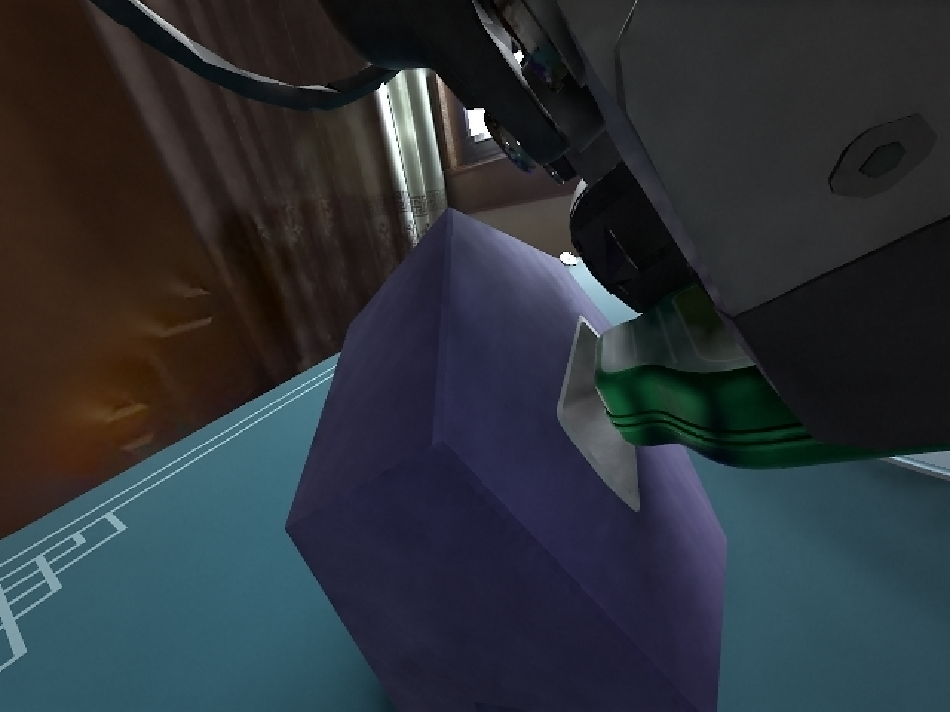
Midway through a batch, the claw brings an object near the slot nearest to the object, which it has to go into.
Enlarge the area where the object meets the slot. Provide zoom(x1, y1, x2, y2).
zoom(480, 250, 850, 620)
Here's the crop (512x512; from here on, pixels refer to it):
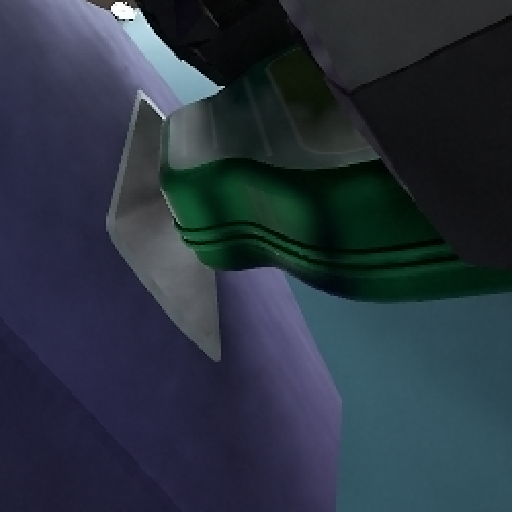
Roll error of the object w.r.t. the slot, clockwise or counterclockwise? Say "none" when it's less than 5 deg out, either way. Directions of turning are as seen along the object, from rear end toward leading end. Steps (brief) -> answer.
Across its leading end, its midline runs from (151, 149) to (191, 229)
Matched to the slot, that would run from (151, 148) to (191, 230)
So it's rolled about 2° counterclockwise
Answer: none
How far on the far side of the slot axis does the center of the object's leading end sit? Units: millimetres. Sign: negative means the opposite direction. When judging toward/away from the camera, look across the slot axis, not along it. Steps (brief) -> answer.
Leading end at (172, 190), slot at (170, 192)
Gap along the axis ≈ 0.7 mm
Pushed straight in, it lands at (168, 192)
Its miss has a component of 1.9 px to the near side
Scale that way ≈ 2.07 px/mm
Offset = 1.9 / 2.07 = 0.9 mm
Answer: -0.9
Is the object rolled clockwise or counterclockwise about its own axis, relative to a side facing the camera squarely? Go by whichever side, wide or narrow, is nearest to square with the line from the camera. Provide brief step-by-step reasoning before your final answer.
Across its leading end, its midline runs from (151, 149) to (191, 229)
Square to the camera, that would run from (155, 142) to (189, 240)
So it's rolled about 32° counterclockwise
Answer: counterclockwise
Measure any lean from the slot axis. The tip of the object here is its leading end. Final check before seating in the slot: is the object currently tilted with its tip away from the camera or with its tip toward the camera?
It is tilted with its tip 6° toward the camera.
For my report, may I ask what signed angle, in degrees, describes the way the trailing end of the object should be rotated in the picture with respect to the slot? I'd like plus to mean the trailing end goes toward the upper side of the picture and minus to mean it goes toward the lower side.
+11°
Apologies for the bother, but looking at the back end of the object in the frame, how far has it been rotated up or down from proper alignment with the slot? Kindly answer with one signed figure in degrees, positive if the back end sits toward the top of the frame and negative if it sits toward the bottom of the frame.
-11°
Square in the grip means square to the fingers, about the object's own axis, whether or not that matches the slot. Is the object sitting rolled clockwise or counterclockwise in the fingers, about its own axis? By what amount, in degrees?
1 deg counterclockwise
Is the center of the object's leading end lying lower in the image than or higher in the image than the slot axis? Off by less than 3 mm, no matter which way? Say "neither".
neither
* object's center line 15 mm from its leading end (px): (276, 162)
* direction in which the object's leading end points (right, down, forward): [-0.79, 0.32, 0.52]
